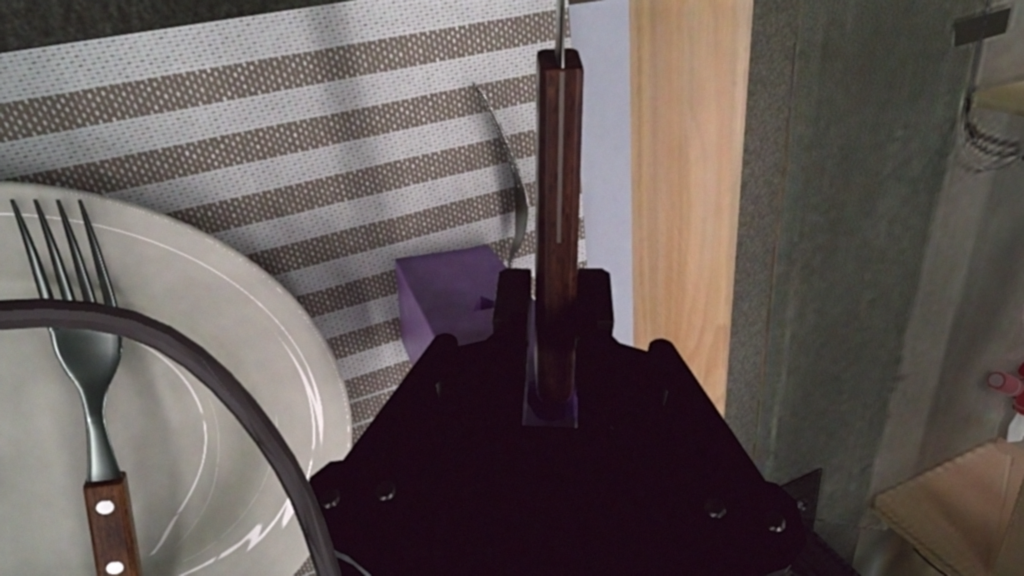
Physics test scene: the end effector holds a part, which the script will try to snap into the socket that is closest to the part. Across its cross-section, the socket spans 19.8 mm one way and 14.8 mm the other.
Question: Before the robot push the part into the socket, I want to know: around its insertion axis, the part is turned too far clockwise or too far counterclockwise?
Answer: Too far clockwise
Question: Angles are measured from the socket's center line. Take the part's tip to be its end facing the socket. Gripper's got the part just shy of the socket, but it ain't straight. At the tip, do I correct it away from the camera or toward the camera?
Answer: Toward
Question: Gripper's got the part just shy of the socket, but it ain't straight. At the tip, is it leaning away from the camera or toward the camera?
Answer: Away
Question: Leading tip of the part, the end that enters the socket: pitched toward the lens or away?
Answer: Away
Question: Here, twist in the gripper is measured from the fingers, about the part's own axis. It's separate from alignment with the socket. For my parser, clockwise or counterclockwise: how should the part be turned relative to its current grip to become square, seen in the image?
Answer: clockwise
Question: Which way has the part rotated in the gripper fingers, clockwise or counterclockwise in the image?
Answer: Counterclockwise
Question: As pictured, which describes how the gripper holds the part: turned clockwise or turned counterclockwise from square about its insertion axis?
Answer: It's held turned counterclockwise from square.
